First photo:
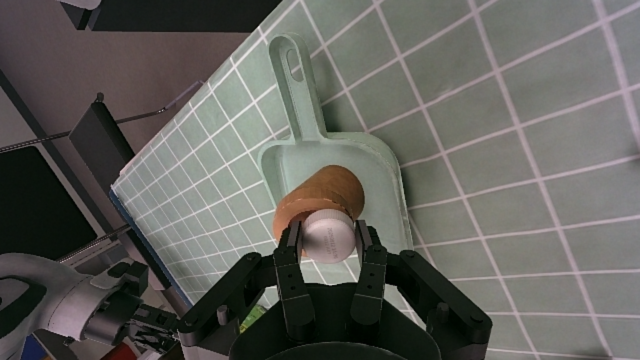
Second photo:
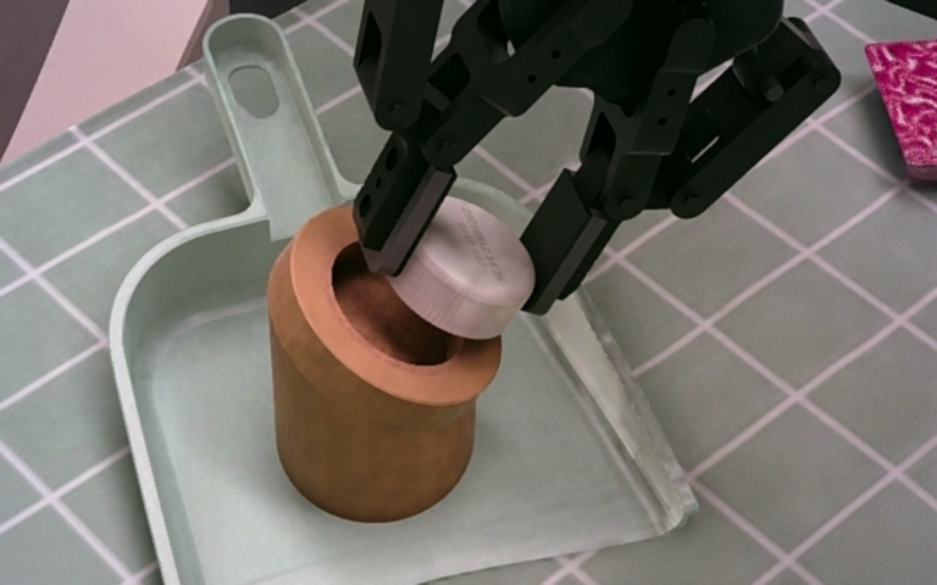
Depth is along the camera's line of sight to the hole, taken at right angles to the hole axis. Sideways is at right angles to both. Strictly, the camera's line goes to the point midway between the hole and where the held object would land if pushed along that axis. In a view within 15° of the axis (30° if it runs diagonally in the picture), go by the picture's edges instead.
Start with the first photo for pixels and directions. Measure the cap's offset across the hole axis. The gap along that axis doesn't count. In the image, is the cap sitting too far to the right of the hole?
Yes
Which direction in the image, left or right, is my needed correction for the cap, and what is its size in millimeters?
Left, 12.0 mm
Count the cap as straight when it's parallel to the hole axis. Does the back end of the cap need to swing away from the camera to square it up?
Yes
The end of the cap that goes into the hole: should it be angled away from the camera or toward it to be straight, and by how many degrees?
Toward the camera, 8°
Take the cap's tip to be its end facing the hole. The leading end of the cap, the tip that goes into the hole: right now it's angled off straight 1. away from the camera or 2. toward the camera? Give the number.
1
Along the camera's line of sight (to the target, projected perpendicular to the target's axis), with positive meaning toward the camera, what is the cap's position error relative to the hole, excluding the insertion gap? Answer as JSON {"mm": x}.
{"mm": 5.1}
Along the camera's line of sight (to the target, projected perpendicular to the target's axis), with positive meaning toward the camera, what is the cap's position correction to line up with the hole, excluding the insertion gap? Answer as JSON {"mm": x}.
{"mm": -5.1}
